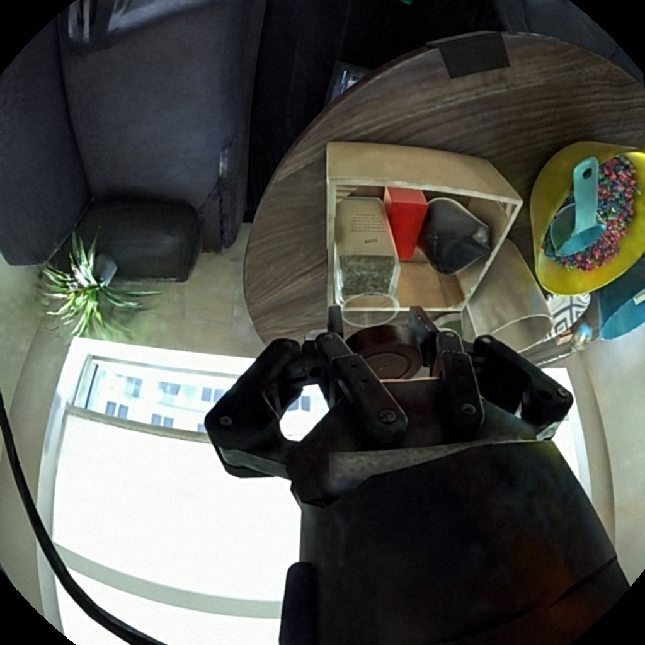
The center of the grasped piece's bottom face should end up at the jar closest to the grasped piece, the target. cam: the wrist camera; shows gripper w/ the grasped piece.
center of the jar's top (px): (369, 311)
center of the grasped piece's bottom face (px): (379, 350)
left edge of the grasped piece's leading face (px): (341, 356)
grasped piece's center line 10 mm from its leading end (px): (382, 365)
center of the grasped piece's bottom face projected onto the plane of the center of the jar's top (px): (374, 306)
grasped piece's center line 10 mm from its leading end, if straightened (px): (381, 367)

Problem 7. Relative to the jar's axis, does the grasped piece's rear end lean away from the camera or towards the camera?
towards

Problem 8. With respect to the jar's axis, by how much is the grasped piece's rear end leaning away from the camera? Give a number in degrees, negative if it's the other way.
-10

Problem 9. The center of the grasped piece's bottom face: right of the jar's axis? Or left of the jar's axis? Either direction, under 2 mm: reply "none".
right

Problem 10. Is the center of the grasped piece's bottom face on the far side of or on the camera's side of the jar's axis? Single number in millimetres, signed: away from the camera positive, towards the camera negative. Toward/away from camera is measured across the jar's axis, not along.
-4.5

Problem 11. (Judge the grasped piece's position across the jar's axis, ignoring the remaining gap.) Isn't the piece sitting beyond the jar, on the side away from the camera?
No
